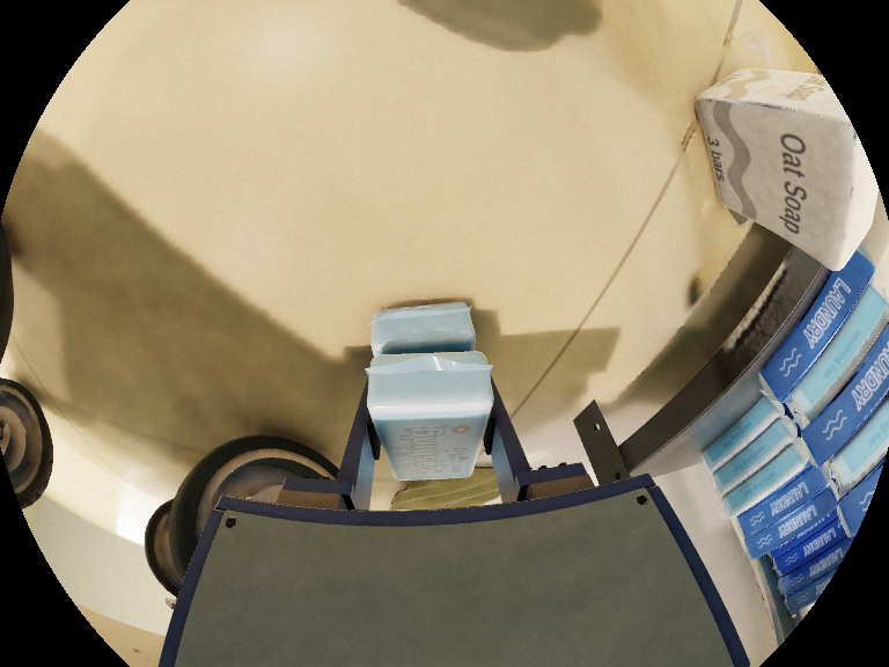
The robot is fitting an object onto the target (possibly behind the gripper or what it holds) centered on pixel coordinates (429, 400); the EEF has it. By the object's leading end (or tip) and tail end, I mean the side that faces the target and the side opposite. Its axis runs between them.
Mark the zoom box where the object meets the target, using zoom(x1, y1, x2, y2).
zoom(340, 300, 540, 500)
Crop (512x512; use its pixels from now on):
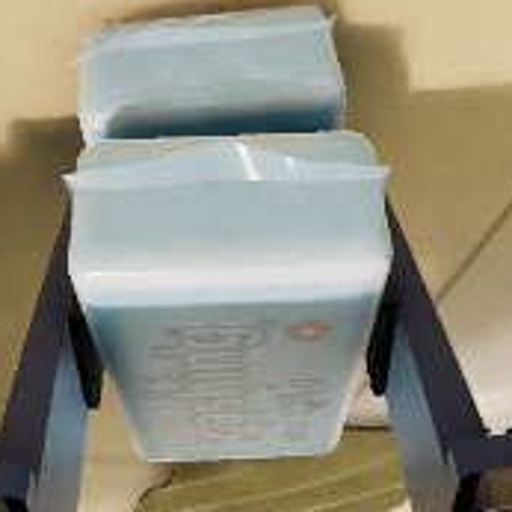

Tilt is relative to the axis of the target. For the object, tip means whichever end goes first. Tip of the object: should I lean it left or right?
Left.

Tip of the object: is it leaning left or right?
Right.

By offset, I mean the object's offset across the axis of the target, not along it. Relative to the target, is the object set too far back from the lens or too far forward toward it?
Too far forward toward the lens, 3.1 mm.

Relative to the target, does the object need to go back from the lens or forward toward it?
Back from the lens, 3.1 mm.

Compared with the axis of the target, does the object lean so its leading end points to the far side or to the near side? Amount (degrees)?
4° to the near side

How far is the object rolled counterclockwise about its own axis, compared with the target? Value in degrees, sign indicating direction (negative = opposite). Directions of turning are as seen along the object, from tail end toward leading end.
-2

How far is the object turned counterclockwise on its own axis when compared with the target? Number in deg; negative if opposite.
-2
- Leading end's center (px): [229, 271]
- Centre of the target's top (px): [227, 258]
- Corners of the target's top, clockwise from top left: [82, 121], [342, 93], [325, 345], [149, 366]
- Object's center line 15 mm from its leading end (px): [232, 332]
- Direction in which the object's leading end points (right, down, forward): [-0.07, -0.72, 0.69]
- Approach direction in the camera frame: [-0.14, -0.67, 0.73]
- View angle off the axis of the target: 54°
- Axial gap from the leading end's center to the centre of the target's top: 5.8 mm
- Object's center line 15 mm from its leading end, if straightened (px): [237, 330]
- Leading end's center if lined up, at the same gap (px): [230, 279]
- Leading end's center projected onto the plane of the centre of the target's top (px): [226, 250]
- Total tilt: 6°
